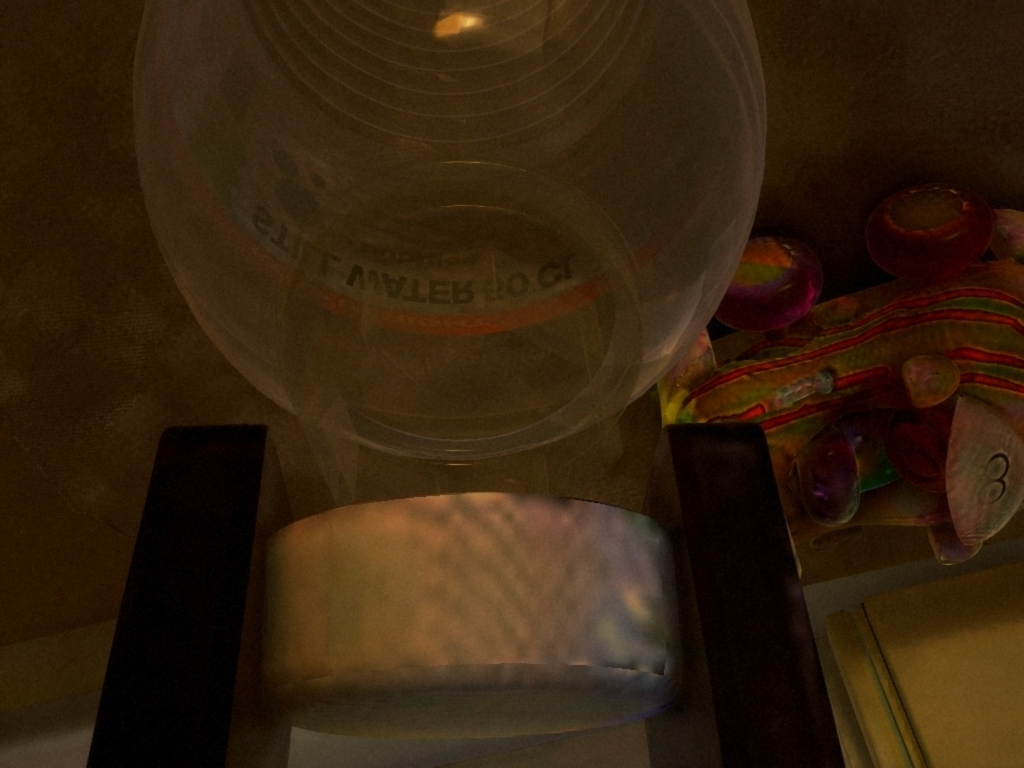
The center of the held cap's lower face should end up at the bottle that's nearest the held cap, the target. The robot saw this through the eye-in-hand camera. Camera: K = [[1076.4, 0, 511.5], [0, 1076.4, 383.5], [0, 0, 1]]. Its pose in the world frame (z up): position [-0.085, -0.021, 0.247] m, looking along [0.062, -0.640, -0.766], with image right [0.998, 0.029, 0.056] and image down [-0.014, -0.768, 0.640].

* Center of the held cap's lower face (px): (470, 555)
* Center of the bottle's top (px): (464, 437)
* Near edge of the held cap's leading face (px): (466, 490)
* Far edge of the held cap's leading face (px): (473, 602)
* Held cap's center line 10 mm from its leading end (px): (473, 701)
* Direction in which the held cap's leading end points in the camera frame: [-0.03, -0.91, 0.41]
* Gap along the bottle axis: 7 mm
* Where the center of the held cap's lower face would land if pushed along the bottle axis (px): (468, 484)
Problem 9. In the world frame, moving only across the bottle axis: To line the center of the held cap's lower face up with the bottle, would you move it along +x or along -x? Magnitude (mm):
0 mm
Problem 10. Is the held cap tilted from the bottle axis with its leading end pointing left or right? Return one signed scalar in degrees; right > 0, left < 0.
0.8
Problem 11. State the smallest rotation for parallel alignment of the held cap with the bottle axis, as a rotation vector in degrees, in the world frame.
[-26, 0, 0]
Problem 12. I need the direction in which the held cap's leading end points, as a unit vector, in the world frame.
[0.00, 0.44, -0.90]
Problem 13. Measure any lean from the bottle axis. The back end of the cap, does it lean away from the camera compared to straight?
Yes
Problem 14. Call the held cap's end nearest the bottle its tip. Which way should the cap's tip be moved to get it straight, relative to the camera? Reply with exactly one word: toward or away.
away
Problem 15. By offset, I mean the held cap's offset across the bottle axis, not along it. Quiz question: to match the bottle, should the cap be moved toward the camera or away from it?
Toward it
